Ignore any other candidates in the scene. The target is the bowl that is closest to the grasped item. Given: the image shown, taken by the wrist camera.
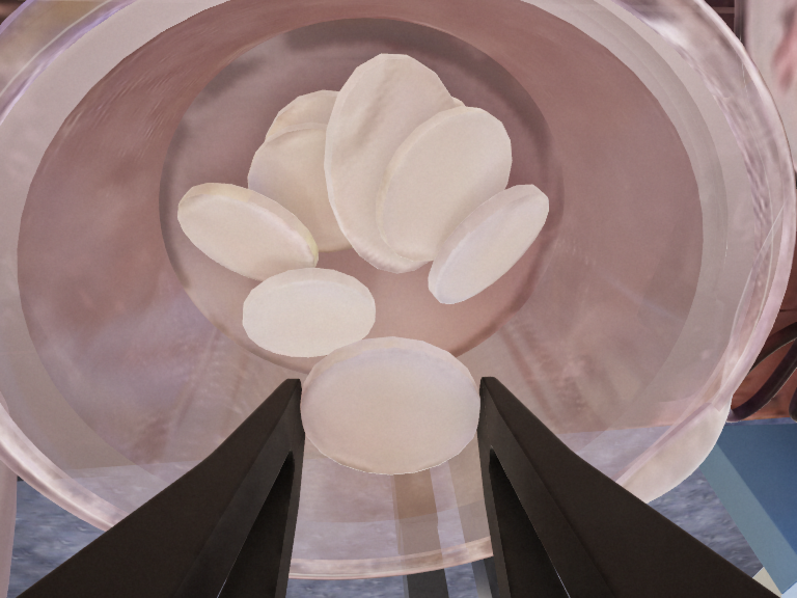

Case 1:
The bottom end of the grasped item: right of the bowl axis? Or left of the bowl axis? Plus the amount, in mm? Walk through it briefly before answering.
Leading end at (390, 402), bowl at (386, 390)
Gap along the axis ≈ 2.4 mm
Pushed straight in, it lands at (389, 394)
Its miss has a component of 2.8 px right
Scale that way ≈ 4.42 px/mm
Offset = 2.8 / 4.42 = 0.6 mm
Answer: 0.6 mm right

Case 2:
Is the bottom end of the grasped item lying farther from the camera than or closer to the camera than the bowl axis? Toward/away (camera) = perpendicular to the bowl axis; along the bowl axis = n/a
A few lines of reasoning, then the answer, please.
Leading end at (390, 402), bowl at (386, 390)
Gap along the axis ≈ 2.4 mm
Pushed straight in, it lands at (389, 394)
Its miss has a component of 4.5 px farther from the camera
Scale that way ≈ 3.01 px/mm
Offset = 4.5 / 3.01 = 1.5 mm
Answer: Farther

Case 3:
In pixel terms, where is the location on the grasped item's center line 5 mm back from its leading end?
(391, 420)

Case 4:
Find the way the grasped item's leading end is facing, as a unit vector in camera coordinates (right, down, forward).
[-0.05, -0.60, 0.80]
